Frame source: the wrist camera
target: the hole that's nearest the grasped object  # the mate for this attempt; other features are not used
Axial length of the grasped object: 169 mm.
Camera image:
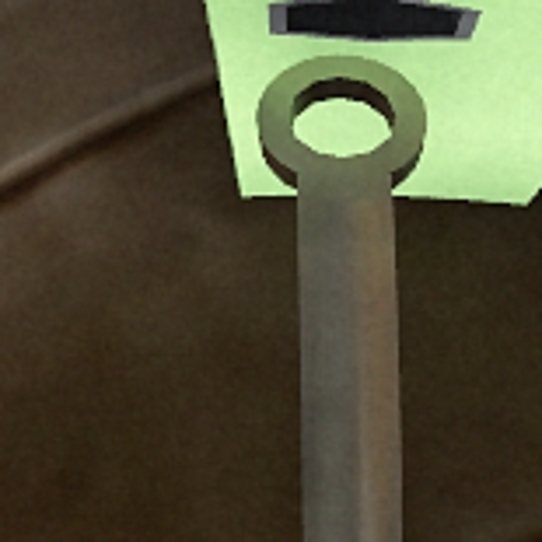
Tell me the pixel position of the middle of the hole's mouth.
[373, 19]

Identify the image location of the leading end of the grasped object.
[338, 65]

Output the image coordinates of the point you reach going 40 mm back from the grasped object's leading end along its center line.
[349, 406]

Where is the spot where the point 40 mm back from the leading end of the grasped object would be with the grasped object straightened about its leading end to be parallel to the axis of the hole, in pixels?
[351, 412]

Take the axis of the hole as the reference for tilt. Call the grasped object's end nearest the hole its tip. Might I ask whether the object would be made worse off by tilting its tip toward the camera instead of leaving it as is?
No

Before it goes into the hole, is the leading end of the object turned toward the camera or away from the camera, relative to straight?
away

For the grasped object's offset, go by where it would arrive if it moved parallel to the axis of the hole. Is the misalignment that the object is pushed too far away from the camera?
No

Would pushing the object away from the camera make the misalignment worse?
No

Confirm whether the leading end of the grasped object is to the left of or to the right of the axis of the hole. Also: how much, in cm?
Left, 0.39 cm

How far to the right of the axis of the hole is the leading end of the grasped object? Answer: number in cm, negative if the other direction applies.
-0.39
